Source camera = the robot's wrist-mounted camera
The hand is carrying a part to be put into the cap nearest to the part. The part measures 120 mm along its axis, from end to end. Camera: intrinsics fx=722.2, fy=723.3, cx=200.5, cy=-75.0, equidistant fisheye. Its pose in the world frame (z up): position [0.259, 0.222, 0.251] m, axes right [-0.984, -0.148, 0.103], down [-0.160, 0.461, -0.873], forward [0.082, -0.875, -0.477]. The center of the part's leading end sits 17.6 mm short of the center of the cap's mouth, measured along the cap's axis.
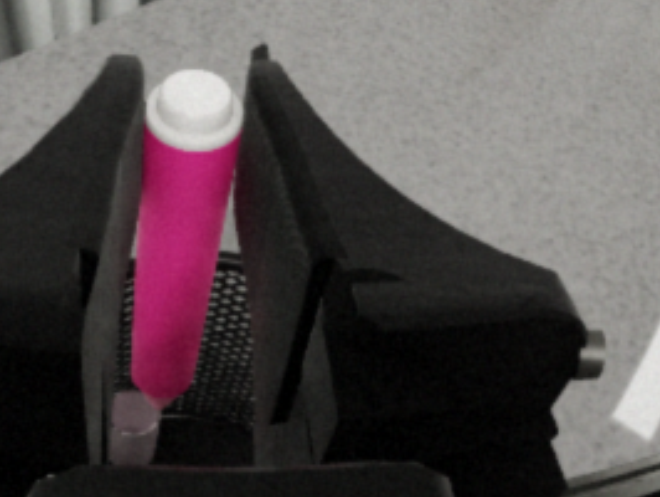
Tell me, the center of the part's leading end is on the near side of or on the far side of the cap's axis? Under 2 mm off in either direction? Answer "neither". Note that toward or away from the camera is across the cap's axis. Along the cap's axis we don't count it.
Near side
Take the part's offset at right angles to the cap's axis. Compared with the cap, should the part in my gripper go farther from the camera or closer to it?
It should go farther from the camera.
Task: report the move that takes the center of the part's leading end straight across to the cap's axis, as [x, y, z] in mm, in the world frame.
[7.1, -3.5, 0.0]
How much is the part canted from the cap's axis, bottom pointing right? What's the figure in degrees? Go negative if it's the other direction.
1
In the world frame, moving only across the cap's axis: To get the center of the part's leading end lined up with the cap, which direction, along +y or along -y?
-y
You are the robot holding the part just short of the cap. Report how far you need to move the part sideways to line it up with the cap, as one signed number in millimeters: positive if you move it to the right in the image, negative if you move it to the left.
-7 mm
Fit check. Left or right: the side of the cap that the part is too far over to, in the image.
Right
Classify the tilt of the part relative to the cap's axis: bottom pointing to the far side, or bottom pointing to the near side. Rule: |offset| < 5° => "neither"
neither
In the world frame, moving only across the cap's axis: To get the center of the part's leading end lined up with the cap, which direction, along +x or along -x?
+x
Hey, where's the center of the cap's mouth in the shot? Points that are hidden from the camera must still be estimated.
(133, 412)
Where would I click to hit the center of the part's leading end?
(158, 405)
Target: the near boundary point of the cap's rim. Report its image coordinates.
(130, 433)
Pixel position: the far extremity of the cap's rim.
(135, 391)
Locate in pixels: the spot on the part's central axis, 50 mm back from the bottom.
(168, 320)
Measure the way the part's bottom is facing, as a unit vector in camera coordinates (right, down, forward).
[-0.09, 0.87, 0.48]
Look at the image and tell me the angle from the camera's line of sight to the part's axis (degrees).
23°
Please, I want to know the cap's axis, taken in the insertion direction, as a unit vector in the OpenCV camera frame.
[-0.10, 0.87, 0.48]
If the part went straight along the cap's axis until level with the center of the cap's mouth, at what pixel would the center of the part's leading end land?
(154, 427)
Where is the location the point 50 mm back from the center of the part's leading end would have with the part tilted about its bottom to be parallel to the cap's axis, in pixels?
(171, 319)
